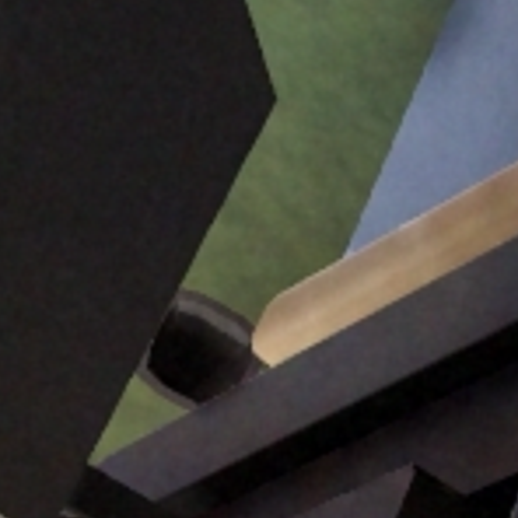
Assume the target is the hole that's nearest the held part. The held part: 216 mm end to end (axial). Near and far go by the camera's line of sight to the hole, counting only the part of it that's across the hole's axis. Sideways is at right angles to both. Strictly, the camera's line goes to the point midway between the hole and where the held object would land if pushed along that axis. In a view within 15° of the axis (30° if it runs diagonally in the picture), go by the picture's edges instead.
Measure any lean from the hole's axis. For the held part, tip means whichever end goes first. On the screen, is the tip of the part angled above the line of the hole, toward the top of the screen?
Yes

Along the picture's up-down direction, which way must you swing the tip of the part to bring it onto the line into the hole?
Downward

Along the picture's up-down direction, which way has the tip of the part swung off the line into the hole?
Upward

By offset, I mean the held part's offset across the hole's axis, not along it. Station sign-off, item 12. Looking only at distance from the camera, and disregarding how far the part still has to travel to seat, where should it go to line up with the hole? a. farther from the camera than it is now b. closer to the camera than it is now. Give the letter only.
b

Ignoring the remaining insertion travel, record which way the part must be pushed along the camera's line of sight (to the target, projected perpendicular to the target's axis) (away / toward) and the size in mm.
Toward, 1 mm

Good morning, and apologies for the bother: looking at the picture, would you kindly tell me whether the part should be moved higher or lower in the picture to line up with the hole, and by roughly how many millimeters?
Higher, by 4 mm
